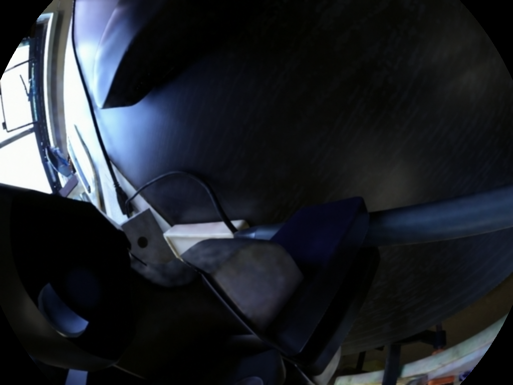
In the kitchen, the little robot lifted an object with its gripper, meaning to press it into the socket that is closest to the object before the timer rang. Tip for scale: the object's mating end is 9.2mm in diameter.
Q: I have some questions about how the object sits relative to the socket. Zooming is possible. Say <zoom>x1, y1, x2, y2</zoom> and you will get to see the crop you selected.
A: <zoom>100, 110, 340, 350</zoom>
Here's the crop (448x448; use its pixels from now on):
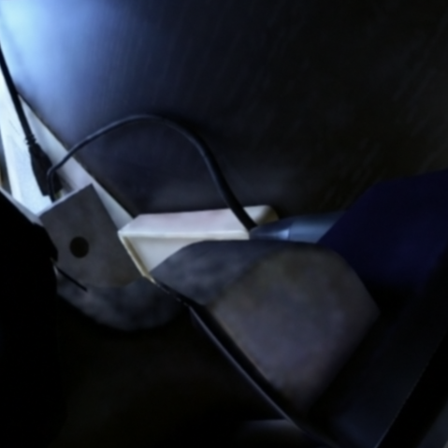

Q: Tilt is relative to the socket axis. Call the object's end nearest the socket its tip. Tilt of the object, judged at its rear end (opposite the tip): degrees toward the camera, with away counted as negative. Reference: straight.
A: 15.4°

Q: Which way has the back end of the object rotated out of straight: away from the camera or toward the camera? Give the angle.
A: Toward the camera, 15.4°

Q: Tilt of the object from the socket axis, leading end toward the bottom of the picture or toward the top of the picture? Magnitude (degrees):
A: up, 3.0°

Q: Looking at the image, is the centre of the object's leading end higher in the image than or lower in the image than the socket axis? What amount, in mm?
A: higher, 0.5 mm

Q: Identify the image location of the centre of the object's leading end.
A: (254, 235)

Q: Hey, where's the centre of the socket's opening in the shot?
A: (79, 247)

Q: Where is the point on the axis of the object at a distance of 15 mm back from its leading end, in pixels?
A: (287, 235)

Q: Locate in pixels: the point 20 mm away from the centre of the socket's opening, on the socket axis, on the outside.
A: (90, 247)

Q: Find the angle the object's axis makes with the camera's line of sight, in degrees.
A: 31.1°

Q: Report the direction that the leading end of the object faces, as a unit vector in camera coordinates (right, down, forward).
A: [-0.60, 0.19, 0.78]

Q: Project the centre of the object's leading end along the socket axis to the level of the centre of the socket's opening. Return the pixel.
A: (79, 246)
